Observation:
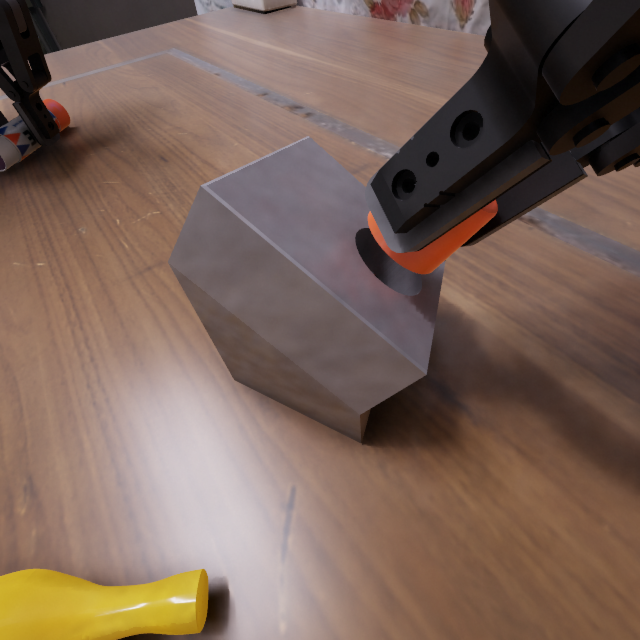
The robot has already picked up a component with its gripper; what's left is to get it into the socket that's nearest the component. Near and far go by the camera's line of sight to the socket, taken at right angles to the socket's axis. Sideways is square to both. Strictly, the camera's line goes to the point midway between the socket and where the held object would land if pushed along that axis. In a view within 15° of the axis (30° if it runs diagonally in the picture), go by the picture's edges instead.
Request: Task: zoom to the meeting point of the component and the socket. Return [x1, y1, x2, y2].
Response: [310, 190, 460, 340]
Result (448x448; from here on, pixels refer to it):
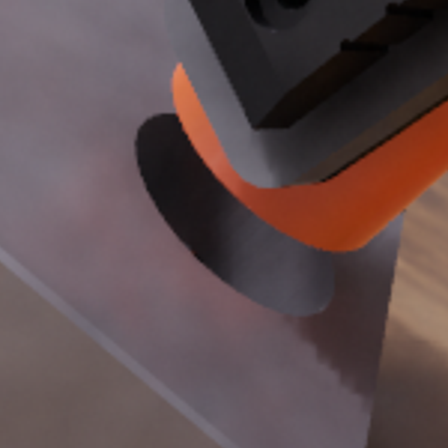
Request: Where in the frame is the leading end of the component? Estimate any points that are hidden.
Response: [276, 149]
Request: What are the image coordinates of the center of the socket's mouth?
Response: [238, 210]
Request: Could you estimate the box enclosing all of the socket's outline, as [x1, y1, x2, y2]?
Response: [135, 113, 333, 315]
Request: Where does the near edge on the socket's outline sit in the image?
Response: [194, 255]
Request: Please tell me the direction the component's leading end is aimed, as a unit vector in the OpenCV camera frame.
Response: [-0.51, 0.53, 0.68]
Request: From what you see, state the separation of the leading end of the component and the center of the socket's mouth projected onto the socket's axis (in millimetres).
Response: 7.9
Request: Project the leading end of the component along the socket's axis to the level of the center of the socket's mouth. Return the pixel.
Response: [226, 198]
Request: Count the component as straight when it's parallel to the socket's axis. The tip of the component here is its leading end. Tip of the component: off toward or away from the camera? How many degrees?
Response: Away, 3.2°
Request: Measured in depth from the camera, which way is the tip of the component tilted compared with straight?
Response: Away from the camera
